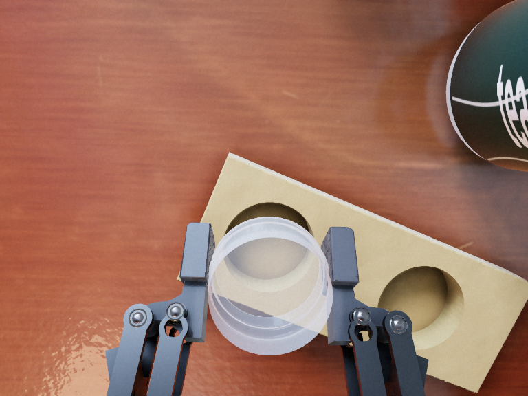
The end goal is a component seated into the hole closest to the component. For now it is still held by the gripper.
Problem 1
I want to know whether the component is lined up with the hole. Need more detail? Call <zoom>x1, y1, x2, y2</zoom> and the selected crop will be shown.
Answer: <zoom>180, 110, 380, 310</zoom>
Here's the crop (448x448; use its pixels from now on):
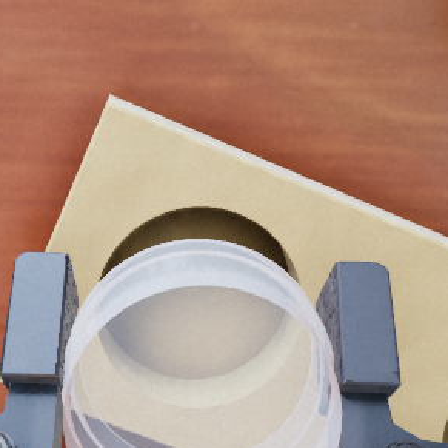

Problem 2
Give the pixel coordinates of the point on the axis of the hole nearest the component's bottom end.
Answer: (214, 372)

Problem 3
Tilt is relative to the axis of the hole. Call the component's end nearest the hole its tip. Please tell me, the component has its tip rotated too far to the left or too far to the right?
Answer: Too far to the right.

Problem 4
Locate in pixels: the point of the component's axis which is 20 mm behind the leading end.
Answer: (201, 406)

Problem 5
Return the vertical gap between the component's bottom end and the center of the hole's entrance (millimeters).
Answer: 33.2 mm

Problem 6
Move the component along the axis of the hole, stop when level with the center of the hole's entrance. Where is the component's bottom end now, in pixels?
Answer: (184, 293)

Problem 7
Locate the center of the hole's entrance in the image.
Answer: (199, 309)

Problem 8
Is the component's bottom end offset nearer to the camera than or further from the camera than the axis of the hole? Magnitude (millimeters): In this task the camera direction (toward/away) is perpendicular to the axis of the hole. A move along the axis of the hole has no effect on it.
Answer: nearer, 3.5 mm

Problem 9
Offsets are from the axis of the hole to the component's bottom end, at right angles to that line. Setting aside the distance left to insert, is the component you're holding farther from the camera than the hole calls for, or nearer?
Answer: Nearer

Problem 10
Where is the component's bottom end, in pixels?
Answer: (195, 353)
